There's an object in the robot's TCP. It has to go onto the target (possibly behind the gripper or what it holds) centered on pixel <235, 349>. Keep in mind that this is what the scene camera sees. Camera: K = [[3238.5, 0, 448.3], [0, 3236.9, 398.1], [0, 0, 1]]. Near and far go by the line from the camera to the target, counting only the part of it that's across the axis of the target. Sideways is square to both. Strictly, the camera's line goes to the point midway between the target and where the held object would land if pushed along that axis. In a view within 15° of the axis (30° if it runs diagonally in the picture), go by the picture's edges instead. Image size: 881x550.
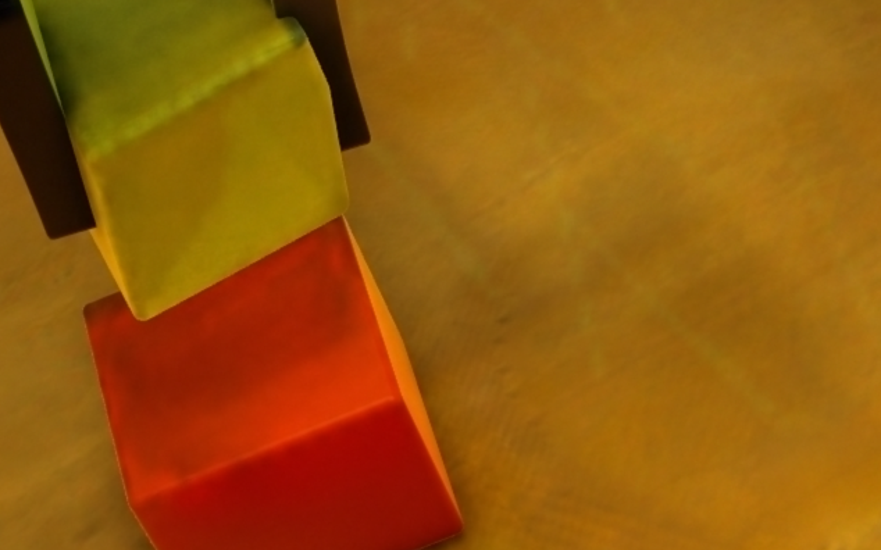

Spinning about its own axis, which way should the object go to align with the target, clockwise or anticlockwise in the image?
It should go clockwise.
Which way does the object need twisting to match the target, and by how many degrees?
Clockwise, 9°
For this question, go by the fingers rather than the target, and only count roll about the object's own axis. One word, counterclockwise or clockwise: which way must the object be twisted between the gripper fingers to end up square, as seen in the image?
clockwise
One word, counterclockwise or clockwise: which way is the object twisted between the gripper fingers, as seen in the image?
counterclockwise
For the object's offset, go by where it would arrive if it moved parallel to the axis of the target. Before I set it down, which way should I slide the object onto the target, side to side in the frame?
Left
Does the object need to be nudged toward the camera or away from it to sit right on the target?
Toward it
